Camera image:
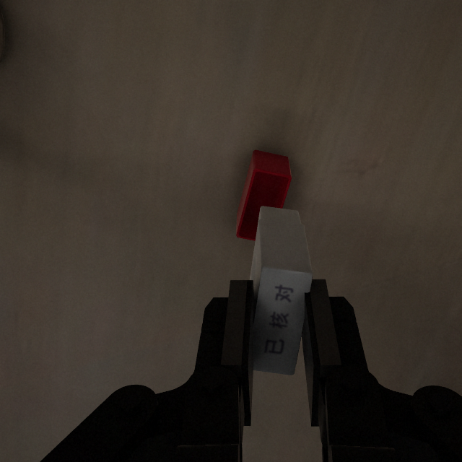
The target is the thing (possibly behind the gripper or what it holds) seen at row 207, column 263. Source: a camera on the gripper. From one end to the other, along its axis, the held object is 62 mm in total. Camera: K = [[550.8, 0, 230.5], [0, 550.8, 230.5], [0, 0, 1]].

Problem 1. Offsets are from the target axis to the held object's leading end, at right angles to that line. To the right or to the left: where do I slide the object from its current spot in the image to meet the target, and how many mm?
To the left, 3 mm

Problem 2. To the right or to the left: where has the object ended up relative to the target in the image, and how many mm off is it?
To the right, 3 mm

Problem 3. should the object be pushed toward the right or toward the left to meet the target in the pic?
toward the left

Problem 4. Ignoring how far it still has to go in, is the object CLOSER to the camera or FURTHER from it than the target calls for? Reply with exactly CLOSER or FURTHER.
CLOSER

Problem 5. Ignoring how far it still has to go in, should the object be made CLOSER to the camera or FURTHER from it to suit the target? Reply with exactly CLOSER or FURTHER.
FURTHER

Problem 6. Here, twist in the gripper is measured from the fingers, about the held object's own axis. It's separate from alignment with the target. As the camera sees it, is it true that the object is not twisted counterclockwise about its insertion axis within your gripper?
Yes

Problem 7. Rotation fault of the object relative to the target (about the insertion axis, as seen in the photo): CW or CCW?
CCW

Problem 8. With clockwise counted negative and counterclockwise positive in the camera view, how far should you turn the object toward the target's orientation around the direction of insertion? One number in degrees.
-6°

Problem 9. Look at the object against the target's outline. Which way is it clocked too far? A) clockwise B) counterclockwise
B

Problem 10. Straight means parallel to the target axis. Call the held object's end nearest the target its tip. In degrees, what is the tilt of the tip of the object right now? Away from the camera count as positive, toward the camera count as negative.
+13°

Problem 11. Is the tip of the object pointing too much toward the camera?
No

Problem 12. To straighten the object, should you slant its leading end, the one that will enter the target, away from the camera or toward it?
toward
